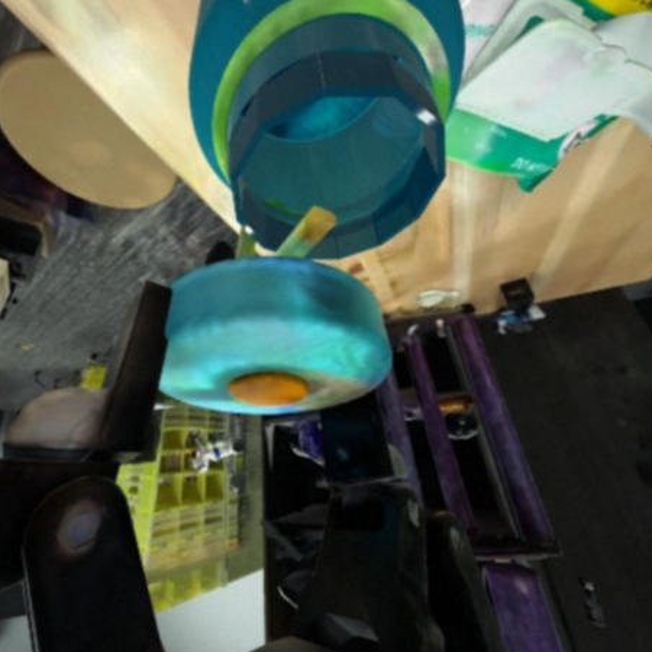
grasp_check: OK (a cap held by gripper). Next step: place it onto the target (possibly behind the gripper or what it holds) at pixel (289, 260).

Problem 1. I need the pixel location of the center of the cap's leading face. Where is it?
(268, 331)
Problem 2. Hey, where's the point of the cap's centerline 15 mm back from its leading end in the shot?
(269, 376)
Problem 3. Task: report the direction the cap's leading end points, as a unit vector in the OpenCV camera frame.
[-0.03, -0.83, 0.56]
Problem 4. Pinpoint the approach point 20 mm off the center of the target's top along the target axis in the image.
(293, 309)
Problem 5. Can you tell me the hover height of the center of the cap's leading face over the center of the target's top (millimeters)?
28.6
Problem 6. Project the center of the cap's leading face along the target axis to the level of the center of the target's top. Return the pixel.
(266, 258)
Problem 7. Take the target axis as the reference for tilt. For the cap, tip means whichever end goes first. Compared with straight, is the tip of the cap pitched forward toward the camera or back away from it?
The tip is pitched back away from the camera.
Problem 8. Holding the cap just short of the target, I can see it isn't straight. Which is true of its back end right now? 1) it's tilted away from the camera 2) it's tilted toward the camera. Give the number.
2
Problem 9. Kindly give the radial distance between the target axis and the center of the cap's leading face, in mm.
8.9
